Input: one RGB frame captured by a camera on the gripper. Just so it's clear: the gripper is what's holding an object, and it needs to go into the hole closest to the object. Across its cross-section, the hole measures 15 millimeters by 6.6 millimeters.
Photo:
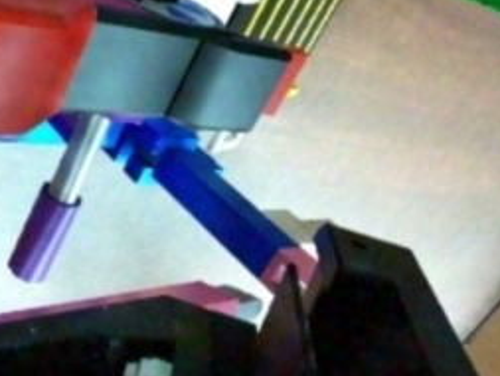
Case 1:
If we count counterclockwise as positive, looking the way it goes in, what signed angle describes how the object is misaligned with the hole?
23°

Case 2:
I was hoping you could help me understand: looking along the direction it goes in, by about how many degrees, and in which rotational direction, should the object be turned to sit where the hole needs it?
23° clockwise

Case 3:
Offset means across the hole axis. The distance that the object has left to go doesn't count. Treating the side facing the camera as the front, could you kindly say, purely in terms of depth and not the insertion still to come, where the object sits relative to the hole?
Behind it

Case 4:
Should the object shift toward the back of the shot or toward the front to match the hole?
Toward the front

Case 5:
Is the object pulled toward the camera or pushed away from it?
pushed
